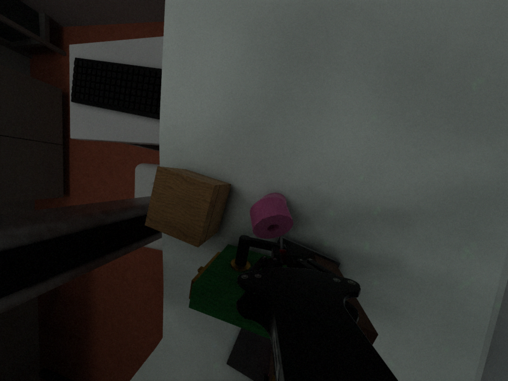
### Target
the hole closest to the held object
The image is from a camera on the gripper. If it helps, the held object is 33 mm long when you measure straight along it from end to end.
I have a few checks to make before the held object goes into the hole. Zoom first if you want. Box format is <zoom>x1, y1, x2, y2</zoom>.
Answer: <zoom>220, 200, 320, 300</zoom>
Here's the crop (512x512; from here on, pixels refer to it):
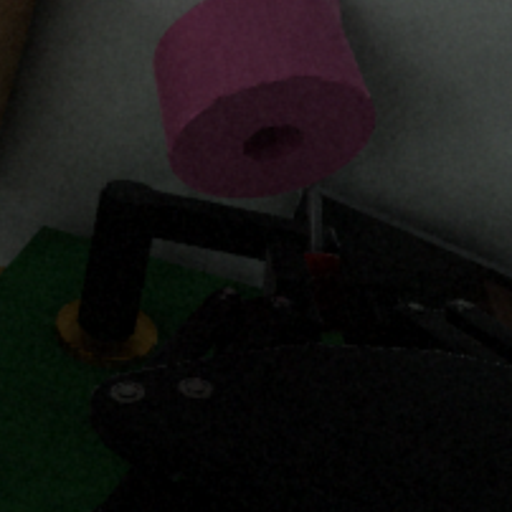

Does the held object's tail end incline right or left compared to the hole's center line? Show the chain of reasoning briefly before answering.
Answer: Leading end at (312, 183)
20 mm back along its center line: (316, 269)
If it were straight, that would be at (337, 261)
The difference has a component of 22.7 px left
At about 4.34 px/mm, that's 22.7 / 4.34 = 5.2 mm
Its tail end leans asin(5.2 / 20) = 15° that way, so its leading end points right
Answer: left

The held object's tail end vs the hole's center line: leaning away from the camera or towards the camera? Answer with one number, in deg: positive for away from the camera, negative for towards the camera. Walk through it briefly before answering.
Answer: If it were straight, the held object would be seen about 62° from end-on
It's seen about 76° from end-on
Its tail end leans 76 - 62 = 14° away from the camera, so its leading end points towards the camera
Answer: 14
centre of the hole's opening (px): (273, 143)
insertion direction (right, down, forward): [-0.16, -0.68, 0.72]
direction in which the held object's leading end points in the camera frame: [0.05, -0.86, 0.50]
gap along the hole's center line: 13.4 mm
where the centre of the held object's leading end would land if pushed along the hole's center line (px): (298, 137)
